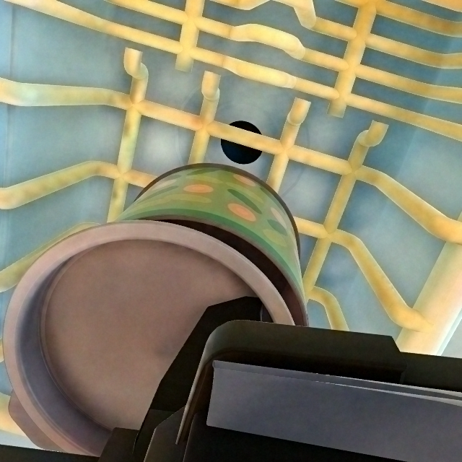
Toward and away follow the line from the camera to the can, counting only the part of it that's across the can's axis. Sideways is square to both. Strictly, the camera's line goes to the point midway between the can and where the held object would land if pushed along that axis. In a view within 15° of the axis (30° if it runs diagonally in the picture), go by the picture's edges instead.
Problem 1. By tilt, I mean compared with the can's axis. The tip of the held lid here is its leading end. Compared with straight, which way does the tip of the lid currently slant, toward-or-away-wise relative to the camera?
Away from the camera
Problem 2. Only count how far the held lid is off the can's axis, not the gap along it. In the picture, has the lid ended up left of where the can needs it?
Yes
